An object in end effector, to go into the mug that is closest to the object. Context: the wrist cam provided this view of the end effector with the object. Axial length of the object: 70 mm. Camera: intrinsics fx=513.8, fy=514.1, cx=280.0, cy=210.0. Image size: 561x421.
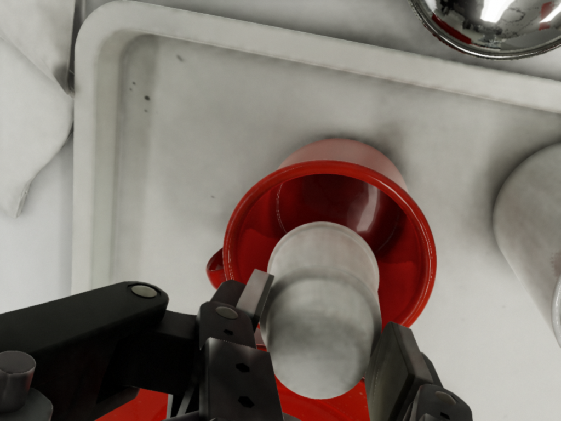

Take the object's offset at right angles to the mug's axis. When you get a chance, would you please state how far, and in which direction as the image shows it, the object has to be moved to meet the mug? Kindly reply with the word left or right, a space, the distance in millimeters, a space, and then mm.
right 0.7 mm

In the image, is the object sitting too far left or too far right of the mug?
Left

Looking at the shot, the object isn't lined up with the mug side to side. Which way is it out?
Left

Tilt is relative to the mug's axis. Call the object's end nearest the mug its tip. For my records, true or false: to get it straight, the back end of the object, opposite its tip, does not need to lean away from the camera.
False

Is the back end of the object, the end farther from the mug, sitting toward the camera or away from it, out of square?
Toward the camera

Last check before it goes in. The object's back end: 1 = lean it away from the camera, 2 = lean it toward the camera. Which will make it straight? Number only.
1

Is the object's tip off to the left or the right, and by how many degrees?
The left, 2.4°
